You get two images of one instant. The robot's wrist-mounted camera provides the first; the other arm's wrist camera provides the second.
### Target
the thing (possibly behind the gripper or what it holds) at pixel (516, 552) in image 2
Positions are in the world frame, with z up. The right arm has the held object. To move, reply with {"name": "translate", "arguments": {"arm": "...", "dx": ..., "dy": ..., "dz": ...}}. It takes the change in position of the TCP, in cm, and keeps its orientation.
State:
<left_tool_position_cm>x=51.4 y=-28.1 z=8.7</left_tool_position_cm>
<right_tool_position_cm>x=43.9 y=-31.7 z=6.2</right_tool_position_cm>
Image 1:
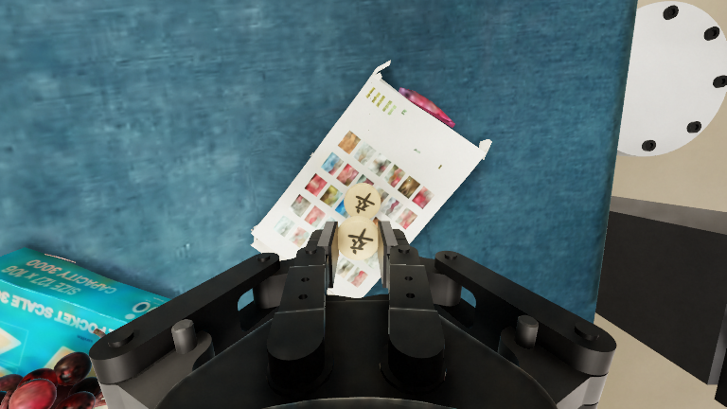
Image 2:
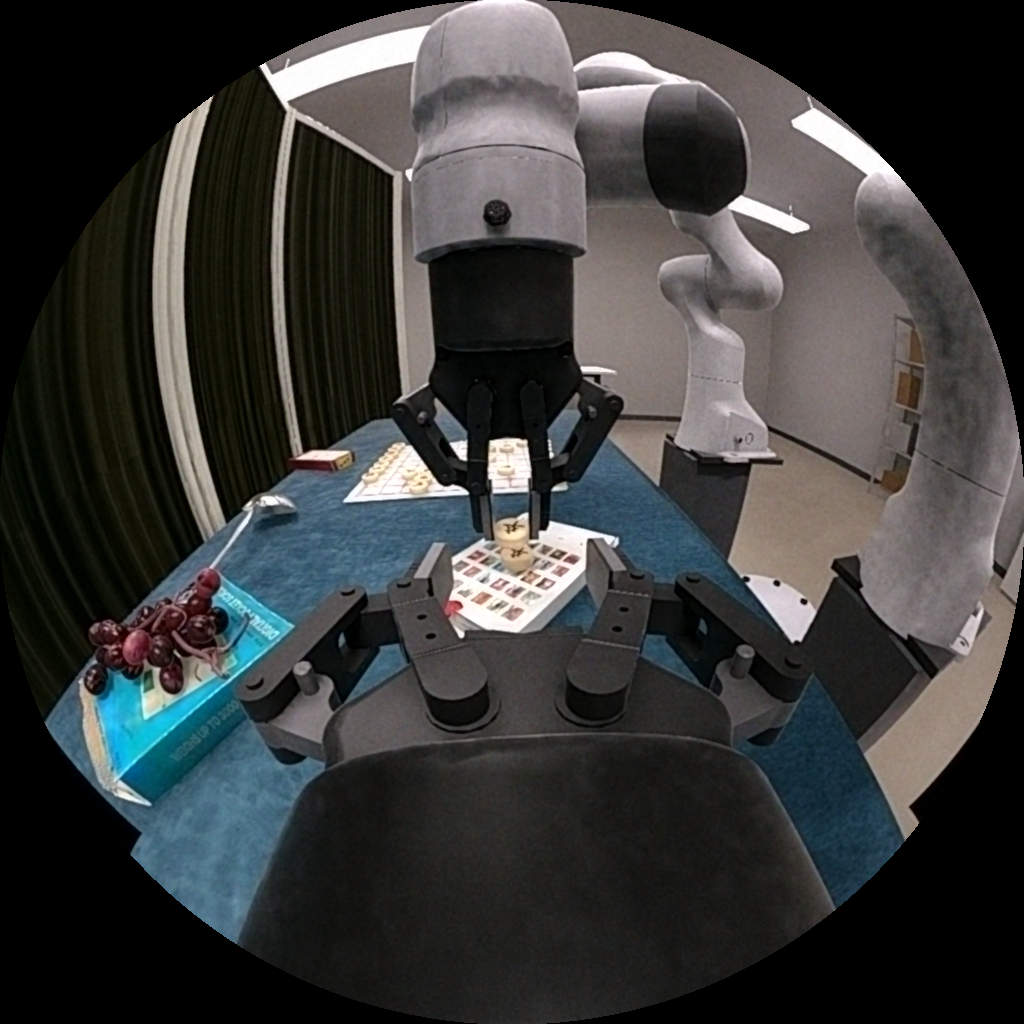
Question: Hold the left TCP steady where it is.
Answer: {"name": "translate", "arguments": {"arm": "left", "dx": 0.0, "dy": 0.0, "dz": 0.0}}
